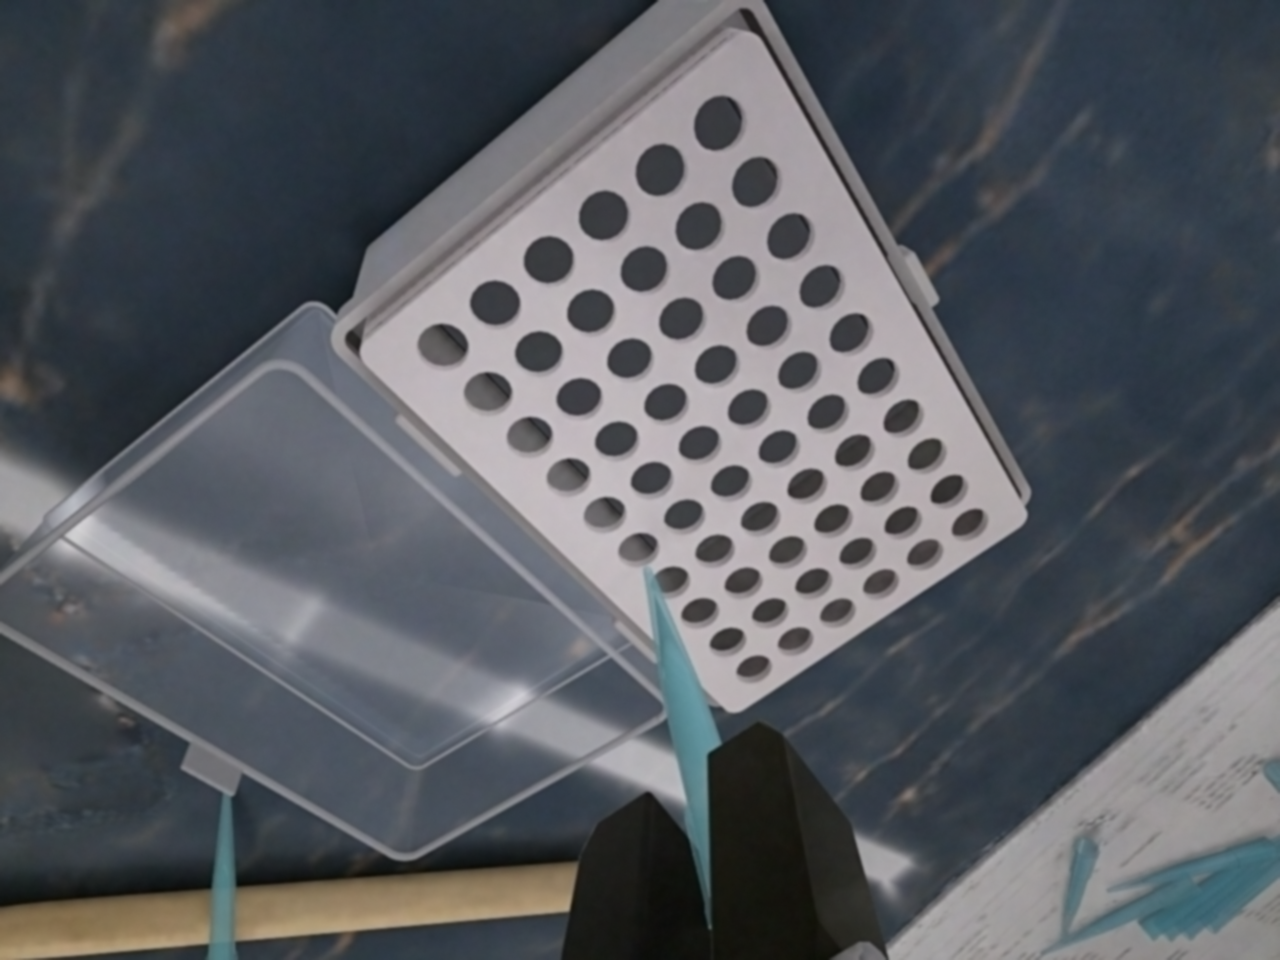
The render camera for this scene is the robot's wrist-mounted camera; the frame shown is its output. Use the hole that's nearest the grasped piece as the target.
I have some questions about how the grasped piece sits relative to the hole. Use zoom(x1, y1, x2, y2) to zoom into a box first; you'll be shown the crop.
zoom(540, 460, 760, 680)
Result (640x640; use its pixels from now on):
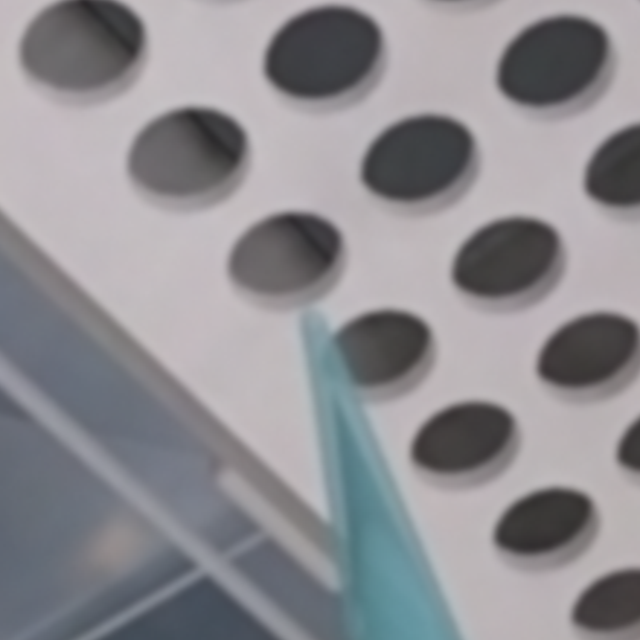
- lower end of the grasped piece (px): (311, 318)
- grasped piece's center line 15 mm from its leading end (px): (355, 471)
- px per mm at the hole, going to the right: 15.7
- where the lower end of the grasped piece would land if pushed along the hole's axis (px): (299, 283)
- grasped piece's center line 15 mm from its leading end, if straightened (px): (362, 470)

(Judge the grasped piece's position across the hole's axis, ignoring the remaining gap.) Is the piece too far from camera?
Yes

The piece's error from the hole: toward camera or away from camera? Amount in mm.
Away from camera, 2 mm.

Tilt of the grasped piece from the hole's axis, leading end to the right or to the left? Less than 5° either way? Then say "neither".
neither
